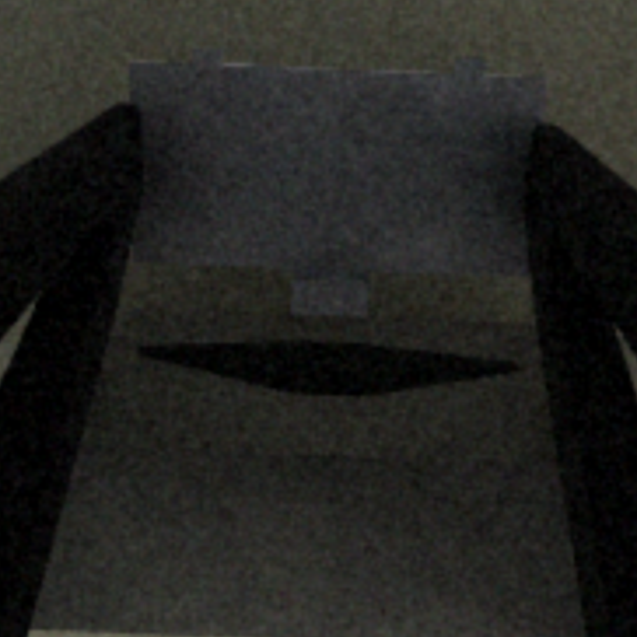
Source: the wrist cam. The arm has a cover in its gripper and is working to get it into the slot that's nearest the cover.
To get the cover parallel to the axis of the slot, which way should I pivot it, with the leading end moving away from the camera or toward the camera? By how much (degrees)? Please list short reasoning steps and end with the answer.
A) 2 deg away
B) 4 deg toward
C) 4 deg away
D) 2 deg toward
Leading end at (329, 305)
30 mm back along its center line: (336, 113)
If it were straight, that would be at (338, 121)
The difference has a component of 8.6 px away from the camera
At about 3.67 px/mm, that's 8.6 / 3.67 = 2.3 mm
Its back end leans asin(2.3 / 30) = 4° that way, so its leading end points toward the camera
Answer: C
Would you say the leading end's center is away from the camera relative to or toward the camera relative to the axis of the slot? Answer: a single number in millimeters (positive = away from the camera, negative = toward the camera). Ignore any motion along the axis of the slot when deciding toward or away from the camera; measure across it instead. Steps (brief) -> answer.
Leading end at (329, 305), slot at (328, 367)
Gap along the axis ≈ 21.3 mm
Pushed straight in, it lands at (324, 420)
Its miss has a component of 52.7 px toward the camera
Scale that way ≈ 5.2 px/mm
Offset = 52.7 / 5.2 = 10.1 mm
Answer: -10.1
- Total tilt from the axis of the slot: 5 deg
